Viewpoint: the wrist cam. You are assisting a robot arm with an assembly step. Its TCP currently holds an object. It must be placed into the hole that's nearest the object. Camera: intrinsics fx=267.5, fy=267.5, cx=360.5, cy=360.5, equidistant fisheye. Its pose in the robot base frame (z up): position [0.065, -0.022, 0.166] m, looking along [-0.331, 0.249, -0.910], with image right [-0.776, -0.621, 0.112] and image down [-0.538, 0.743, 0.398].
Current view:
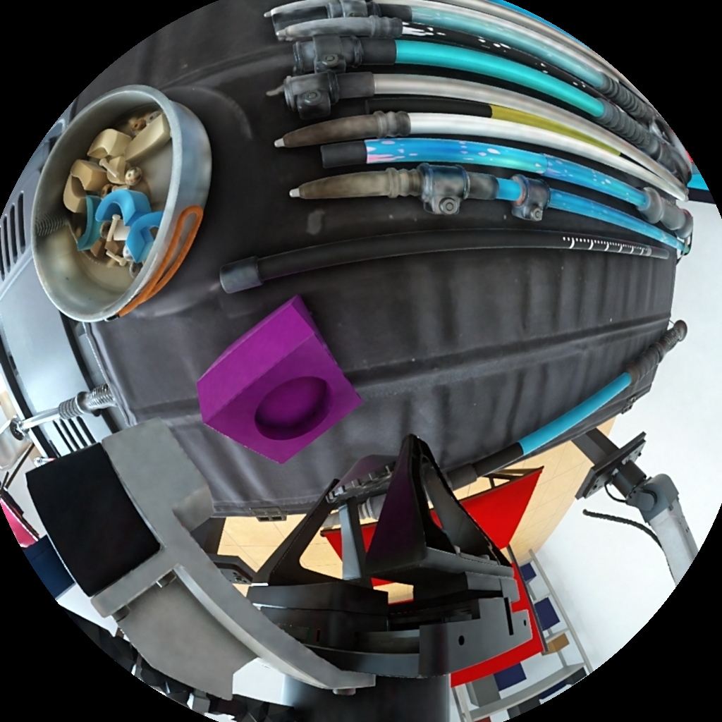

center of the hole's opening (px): [296, 411]
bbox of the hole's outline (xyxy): [254, 376, 334, 440]
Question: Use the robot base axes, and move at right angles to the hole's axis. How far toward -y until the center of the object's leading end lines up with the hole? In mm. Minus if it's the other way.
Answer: 1.2
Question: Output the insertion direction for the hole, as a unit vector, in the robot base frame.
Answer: [0.50, 0.07, -0.86]
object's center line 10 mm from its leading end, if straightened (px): [376, 472]
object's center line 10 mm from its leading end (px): [373, 475]
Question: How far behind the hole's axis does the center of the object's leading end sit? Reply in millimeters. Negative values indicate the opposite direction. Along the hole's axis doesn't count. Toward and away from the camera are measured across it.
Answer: 27.4
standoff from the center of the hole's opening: 30.5 mm
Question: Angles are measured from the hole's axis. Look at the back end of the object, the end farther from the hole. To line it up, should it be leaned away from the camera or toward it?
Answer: Toward it
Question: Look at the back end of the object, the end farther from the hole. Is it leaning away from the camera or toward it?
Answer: Away
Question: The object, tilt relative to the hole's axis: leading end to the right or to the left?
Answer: right
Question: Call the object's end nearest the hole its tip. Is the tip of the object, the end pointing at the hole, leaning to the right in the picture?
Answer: Yes
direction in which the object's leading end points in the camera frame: [-0.39, -0.77, 0.51]
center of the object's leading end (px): [365, 458]
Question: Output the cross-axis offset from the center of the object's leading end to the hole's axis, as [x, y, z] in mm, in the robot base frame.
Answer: [27.7, -1.2, 16.1]
